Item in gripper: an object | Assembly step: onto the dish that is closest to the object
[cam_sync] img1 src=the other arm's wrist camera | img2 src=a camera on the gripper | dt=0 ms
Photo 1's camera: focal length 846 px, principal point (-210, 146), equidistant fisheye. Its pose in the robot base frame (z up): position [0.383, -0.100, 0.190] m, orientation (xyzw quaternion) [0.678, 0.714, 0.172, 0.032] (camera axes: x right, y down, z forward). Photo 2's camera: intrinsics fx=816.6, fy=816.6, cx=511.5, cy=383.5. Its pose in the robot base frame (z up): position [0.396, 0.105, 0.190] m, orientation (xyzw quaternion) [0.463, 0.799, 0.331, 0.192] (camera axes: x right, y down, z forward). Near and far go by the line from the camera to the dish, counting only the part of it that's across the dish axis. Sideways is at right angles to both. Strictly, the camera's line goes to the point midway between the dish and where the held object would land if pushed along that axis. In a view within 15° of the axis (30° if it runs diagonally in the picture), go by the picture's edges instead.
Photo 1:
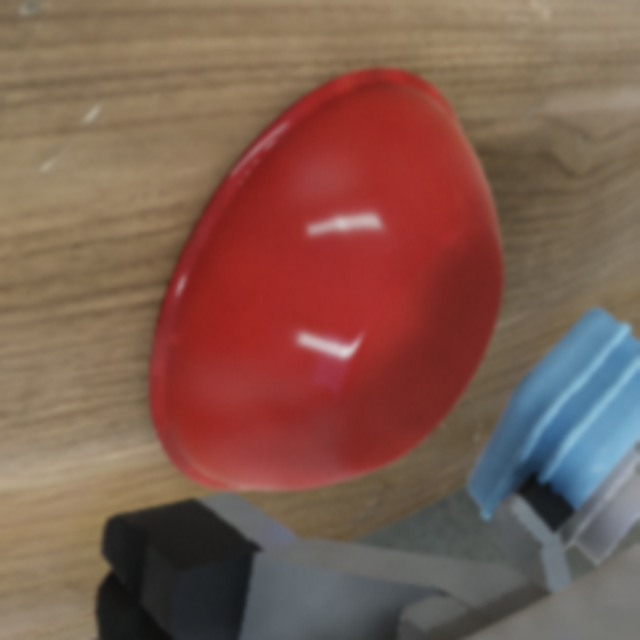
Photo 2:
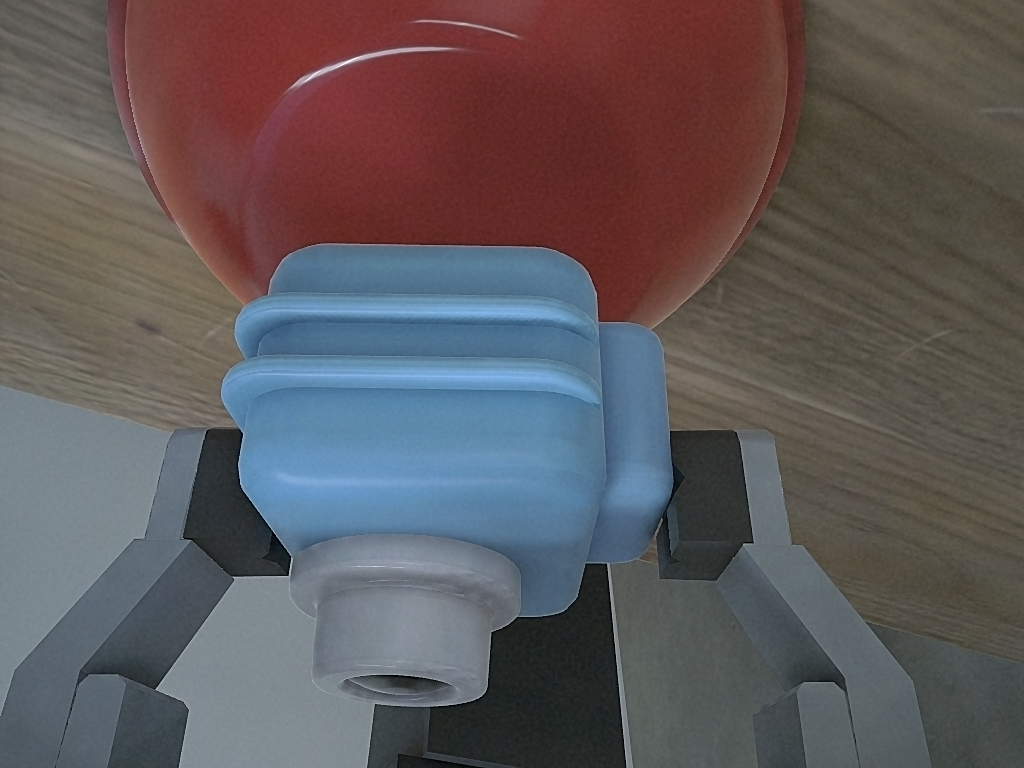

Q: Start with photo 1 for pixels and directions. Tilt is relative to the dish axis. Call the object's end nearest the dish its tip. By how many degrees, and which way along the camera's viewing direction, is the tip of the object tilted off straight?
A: 11.4° toward the camera
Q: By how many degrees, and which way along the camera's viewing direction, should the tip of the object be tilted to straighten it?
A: 11.4° away from the camera
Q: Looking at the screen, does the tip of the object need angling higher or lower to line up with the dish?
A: Lower
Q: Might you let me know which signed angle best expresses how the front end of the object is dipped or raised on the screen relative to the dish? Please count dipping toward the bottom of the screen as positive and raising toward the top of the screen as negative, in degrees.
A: -9.4°
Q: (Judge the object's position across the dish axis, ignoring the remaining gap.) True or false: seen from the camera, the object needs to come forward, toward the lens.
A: False
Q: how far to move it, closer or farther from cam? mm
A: farther, 5 mm
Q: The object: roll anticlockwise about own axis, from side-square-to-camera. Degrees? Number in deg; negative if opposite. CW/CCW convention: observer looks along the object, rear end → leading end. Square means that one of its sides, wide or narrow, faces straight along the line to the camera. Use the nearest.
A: -35.5
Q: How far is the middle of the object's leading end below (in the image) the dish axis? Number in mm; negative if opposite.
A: -6
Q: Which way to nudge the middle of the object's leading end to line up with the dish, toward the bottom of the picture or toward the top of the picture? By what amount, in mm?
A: 6 mm down
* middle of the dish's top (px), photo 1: (428, 356)
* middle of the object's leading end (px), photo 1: (528, 397)
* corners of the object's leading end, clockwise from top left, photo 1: (596, 295), (539, 408), (459, 487), (513, 383)
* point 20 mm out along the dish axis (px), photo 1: (471, 385)
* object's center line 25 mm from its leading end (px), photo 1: (583, 453)
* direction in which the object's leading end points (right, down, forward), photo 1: [-0.28, -0.50, 0.82]
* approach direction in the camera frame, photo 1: [-0.19, -0.29, 0.94]
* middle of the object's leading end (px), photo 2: (447, 354)
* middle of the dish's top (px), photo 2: (449, 243)
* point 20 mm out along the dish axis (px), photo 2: (444, 305)
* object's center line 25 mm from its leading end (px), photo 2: (438, 496)
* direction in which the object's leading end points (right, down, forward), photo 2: [0.01, -0.86, 0.50]
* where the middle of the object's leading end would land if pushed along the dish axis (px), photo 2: (458, 211)
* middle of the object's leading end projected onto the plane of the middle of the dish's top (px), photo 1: (433, 334)
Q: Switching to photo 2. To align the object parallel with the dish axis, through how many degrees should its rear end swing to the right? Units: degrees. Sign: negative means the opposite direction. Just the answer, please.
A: -1.1
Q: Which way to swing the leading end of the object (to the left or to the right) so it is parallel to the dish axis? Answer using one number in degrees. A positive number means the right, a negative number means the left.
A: +1.1
